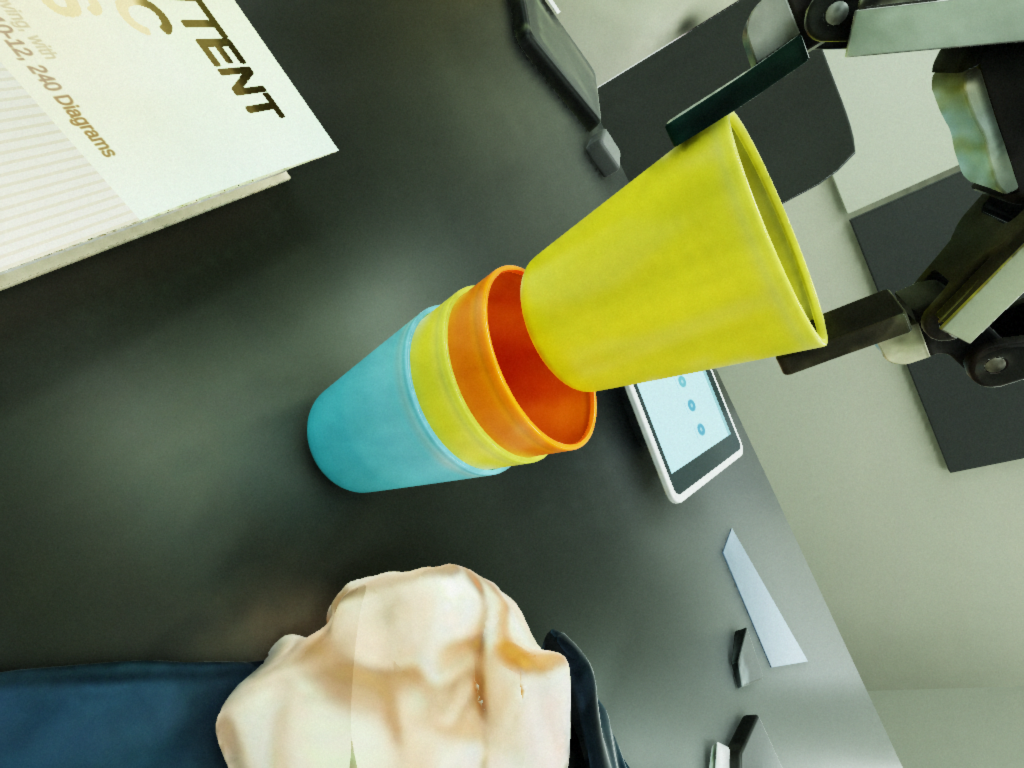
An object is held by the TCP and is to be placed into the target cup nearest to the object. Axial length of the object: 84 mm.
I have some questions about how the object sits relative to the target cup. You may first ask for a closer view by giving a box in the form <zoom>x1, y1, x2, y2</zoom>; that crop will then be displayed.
<zoom>320, 0, 860, 540</zoom>
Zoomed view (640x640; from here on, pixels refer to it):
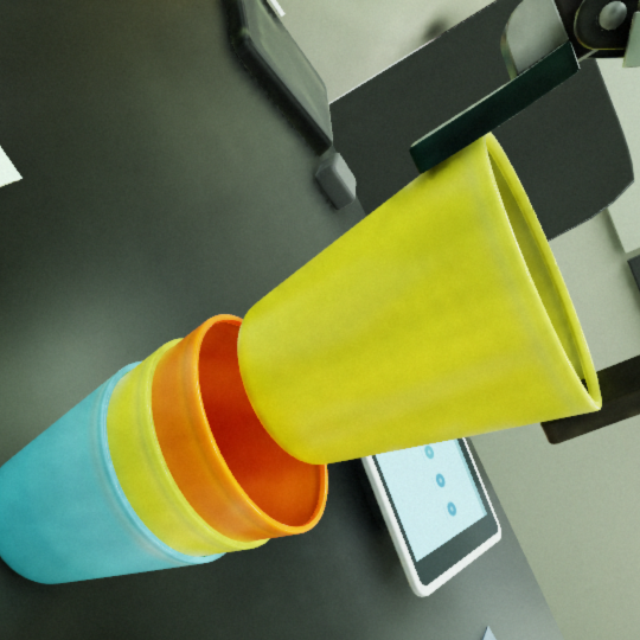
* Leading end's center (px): (283, 387)
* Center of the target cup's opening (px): (269, 420)
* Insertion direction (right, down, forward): [-0.79, 0.33, 0.52]
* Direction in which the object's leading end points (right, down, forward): [-0.76, 0.31, 0.57]
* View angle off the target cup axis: 64°
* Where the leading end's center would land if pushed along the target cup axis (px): (264, 396)
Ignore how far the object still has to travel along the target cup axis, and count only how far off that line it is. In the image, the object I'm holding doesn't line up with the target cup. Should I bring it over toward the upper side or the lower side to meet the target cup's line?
lower
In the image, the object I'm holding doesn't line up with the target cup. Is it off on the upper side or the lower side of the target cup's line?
upper
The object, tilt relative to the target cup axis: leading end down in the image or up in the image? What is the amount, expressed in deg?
0°
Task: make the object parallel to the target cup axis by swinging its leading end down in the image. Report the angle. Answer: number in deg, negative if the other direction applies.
0
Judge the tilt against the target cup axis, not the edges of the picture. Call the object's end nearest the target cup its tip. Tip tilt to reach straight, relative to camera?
4° toward the camera.
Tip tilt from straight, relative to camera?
4° away from the camera.
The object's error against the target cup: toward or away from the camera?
Away
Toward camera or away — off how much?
4.4 mm away from the camera.
